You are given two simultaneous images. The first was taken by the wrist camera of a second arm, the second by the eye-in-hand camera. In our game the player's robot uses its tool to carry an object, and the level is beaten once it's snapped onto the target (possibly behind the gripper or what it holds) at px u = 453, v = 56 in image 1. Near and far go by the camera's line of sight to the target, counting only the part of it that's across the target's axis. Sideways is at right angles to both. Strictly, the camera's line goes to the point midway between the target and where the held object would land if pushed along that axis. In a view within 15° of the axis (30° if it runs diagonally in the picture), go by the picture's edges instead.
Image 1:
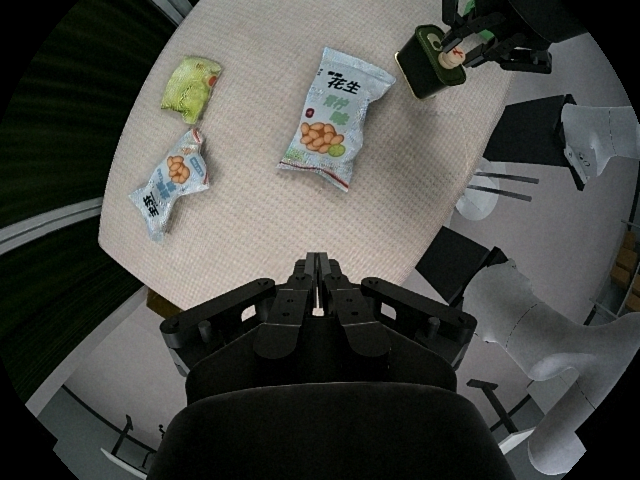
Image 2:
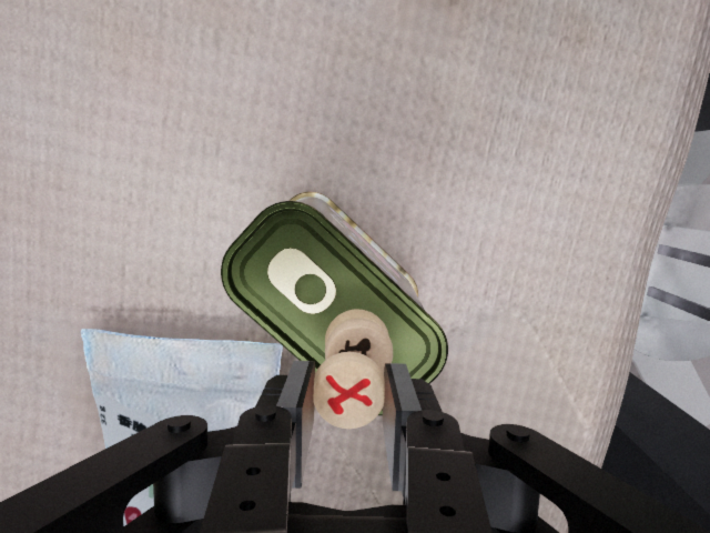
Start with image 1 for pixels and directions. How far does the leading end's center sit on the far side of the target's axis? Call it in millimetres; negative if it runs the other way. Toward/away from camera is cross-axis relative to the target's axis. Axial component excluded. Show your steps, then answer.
Image 1: leading end at (453,56), target at (453,56)
Image 2: leading end at (349,383), target at (359,357)
Let g be the gap along the axis, d the offset away from image 1's camera, and s the offset downward in image 1
s ≈ -0.6 mm
In image 1 it looks 0.1 mm out along the axis: 0.69 g + 0.72 d = 0.1
In image 2 it looks 8.6 mm out along the axis: 0.38 g - 0.83 d + 0.41 s = 8.6
Solving: g = 7.6 mm, d = -7.2 mm
So: -7.2
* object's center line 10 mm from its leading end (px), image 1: (457,52)
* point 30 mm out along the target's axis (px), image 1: (466,47)
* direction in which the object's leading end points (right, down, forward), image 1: [-0.04, -0.25, 0.97]
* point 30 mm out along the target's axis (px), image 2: (360,397)
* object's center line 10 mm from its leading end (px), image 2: (348,395)
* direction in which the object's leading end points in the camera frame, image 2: [0.00, -0.15, 0.99]
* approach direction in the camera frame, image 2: [0.00, -0.19, 0.98]
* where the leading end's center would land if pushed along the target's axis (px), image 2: (349,374)
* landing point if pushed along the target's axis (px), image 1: (450,58)
